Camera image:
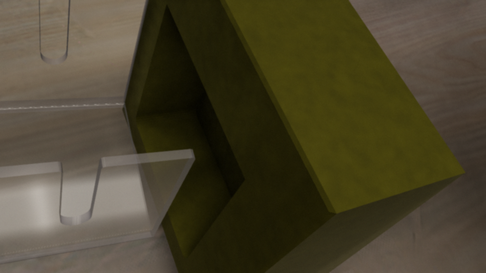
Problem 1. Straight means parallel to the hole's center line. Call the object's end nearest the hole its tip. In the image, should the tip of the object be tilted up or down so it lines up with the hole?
up
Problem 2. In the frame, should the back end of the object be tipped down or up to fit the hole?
down
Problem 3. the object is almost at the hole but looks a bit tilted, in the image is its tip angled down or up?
its tip is angled down.
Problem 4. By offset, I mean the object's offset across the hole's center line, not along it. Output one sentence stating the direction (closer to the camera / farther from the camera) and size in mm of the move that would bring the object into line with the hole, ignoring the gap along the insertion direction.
Move it 4.5 mm closer to the camera.
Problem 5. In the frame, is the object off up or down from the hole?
up
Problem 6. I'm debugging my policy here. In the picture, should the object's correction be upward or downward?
Downward
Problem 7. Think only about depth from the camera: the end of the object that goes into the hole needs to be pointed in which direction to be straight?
Away from the camera
